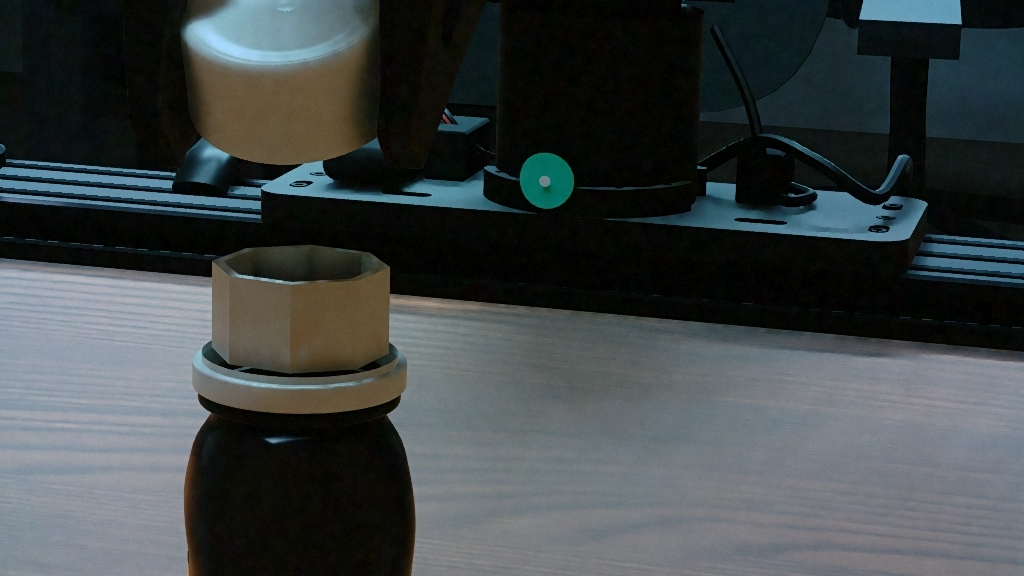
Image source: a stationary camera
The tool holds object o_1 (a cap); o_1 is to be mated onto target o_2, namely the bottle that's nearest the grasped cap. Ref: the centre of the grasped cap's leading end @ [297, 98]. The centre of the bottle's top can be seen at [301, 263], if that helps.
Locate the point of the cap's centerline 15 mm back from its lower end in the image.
[286, 8]
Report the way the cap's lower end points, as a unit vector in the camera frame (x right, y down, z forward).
[0.04, 0.75, 0.66]
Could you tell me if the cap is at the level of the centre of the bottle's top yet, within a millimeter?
no
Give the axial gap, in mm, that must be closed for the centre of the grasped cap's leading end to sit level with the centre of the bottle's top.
22.2 mm
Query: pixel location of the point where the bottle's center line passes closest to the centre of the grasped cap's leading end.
[302, 104]
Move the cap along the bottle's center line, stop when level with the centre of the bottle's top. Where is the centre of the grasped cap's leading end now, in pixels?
[295, 255]
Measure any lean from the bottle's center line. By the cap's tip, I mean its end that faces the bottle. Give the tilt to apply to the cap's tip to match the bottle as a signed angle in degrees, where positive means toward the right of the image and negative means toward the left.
-6°
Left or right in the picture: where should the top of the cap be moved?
Right
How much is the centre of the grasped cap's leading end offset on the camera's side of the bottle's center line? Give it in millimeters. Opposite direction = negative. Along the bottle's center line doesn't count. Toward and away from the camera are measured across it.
-5.0
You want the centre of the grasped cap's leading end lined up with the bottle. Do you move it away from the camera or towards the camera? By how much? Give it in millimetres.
towards, 5.0 mm
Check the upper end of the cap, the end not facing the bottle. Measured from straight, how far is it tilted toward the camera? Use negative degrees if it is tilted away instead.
27°
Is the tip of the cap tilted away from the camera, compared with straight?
Yes
